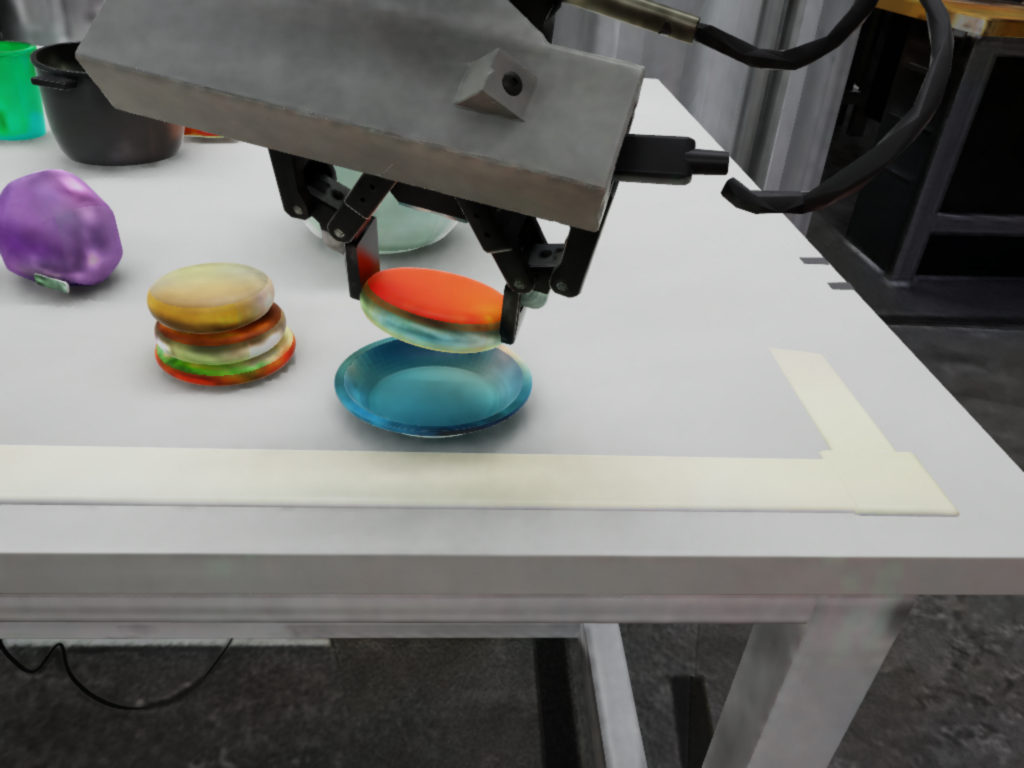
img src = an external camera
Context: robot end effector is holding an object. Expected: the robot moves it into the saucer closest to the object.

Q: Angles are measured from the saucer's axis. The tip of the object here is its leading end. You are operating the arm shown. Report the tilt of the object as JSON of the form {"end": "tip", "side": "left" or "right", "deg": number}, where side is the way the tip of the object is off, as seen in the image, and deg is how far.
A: {"end": "tip", "side": "left", "deg": 10.2}
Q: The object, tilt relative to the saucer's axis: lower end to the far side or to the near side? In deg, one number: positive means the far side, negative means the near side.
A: -6.5
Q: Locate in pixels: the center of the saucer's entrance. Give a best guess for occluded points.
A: (434, 377)
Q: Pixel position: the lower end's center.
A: (434, 326)
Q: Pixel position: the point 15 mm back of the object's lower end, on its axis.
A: (439, 298)
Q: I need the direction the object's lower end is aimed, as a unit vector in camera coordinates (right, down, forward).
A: [-0.22, 0.88, 0.42]
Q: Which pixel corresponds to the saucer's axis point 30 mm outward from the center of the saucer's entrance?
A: (434, 325)
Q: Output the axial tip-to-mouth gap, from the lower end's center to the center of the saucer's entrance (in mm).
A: 29.5 mm
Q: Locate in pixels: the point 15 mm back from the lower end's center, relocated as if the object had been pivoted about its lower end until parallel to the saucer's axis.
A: (434, 298)
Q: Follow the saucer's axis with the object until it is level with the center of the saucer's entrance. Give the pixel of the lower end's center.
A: (434, 377)
